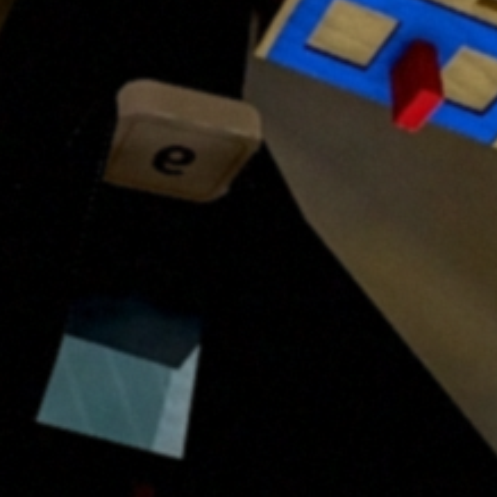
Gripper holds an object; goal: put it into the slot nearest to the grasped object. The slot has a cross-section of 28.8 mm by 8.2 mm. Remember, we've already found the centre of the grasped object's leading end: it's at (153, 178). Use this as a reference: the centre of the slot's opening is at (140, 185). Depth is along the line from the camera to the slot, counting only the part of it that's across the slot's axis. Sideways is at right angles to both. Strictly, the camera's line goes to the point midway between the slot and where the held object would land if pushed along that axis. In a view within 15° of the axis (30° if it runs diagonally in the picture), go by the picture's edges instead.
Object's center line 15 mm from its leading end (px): (176, 142)
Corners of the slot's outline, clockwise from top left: (80, 149), (205, 192), (200, 221), (71, 178)
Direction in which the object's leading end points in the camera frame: [-0.28, 0.54, 0.79]
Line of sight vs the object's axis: 34°
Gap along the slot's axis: 1.7 mm
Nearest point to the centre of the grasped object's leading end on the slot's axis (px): (142, 180)
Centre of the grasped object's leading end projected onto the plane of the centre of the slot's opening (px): (151, 183)
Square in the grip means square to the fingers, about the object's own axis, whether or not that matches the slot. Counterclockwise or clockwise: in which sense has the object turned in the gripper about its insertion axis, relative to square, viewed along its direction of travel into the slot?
Counterclockwise
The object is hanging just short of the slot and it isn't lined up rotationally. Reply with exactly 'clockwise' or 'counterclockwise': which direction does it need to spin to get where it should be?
clockwise
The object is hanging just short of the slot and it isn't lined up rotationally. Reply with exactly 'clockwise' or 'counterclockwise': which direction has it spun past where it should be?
counterclockwise
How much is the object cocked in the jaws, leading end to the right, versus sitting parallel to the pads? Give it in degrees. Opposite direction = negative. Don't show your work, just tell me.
0
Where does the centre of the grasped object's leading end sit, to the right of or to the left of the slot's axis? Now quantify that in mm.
1.9 mm right
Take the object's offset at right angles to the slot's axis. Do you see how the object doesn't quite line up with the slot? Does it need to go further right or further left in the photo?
It needs to go further left.
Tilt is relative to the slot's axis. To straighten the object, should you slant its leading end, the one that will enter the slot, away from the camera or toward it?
toward
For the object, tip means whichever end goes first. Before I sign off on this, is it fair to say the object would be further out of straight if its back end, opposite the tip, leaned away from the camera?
No
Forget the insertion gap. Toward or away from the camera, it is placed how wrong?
Too far away from the camera
